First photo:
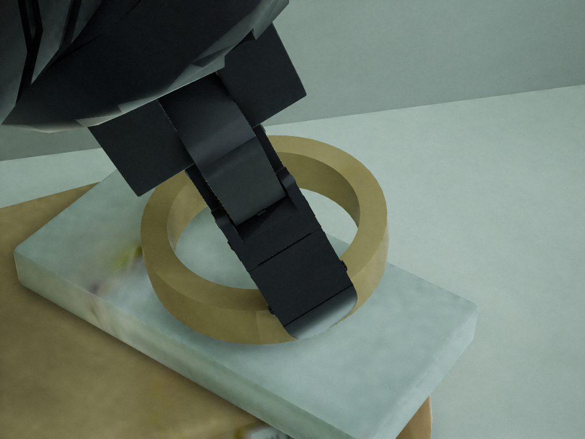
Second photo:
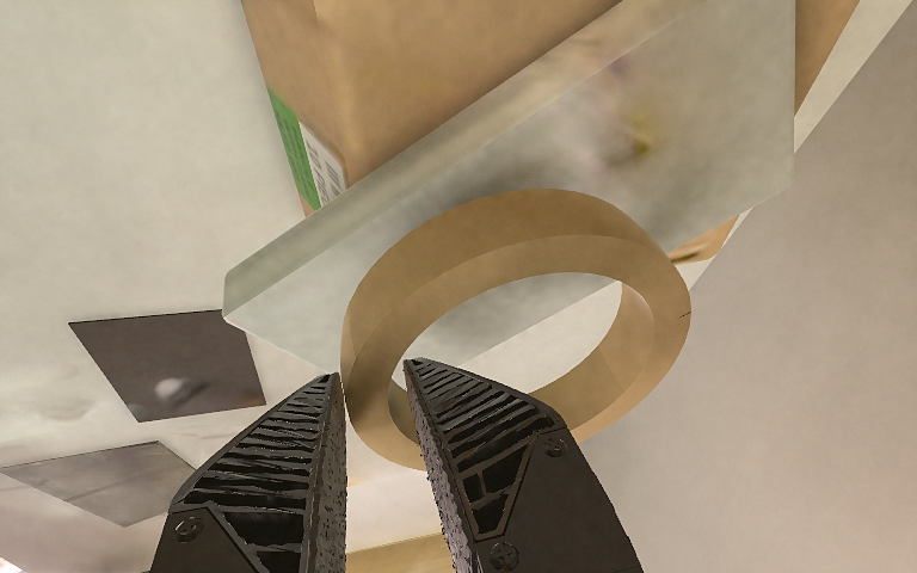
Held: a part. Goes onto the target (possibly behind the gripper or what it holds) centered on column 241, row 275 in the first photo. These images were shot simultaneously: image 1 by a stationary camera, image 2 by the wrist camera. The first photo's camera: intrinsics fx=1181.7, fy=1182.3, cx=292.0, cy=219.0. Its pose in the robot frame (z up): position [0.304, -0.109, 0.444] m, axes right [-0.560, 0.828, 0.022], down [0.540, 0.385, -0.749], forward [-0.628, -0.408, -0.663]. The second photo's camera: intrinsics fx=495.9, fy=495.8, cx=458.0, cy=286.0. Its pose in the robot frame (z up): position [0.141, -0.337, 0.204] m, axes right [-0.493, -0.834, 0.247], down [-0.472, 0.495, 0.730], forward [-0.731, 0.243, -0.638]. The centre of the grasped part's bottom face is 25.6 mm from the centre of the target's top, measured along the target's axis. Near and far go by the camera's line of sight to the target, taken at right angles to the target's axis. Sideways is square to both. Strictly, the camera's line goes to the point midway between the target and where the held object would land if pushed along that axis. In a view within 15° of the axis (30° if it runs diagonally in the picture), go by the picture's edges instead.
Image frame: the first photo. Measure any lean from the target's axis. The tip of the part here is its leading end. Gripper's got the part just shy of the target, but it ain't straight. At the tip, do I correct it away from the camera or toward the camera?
Toward
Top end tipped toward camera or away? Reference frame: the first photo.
toward
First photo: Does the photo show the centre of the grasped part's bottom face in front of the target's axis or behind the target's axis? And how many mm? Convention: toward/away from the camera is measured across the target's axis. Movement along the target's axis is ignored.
in front, 12.7 mm
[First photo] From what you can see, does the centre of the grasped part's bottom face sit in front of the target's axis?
yes
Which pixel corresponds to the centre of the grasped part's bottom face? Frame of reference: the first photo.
(267, 251)
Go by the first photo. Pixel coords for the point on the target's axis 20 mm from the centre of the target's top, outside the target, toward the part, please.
(241, 240)
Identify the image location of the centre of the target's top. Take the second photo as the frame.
(527, 250)
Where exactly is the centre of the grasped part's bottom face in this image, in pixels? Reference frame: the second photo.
(503, 327)
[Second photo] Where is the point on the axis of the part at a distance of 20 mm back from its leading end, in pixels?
(525, 379)
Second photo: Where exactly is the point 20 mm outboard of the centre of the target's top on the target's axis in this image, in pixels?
(548, 294)
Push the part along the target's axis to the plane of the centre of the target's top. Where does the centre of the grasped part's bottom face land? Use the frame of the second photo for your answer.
(480, 268)
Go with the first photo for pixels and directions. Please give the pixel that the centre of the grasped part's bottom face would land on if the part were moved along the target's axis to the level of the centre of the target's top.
(267, 296)
